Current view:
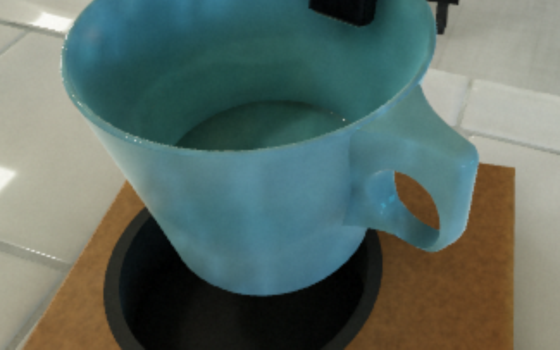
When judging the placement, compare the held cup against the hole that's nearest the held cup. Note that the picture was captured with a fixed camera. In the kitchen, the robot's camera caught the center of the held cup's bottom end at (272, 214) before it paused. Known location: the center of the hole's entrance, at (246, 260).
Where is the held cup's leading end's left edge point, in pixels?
(174, 229)
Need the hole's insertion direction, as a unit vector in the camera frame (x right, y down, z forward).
[-0.01, 0.84, 0.54]
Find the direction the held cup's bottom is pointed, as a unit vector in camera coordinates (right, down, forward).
[0.01, 0.84, 0.54]
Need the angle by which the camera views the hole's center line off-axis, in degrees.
38°
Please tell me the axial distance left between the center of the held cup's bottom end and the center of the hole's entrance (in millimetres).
1.2 mm
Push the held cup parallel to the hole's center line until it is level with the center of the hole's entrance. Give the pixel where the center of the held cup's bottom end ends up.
(272, 216)
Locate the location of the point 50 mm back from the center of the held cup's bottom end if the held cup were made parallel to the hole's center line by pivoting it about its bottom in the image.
(262, 91)
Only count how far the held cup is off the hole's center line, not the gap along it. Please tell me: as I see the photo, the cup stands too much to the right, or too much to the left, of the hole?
Too much to the right
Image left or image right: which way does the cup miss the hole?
Image right
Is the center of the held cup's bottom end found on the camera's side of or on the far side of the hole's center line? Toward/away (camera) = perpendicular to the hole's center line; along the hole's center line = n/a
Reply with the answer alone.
Far side
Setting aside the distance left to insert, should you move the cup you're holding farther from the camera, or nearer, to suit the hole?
Nearer
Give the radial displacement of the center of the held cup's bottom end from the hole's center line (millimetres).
17.7 mm
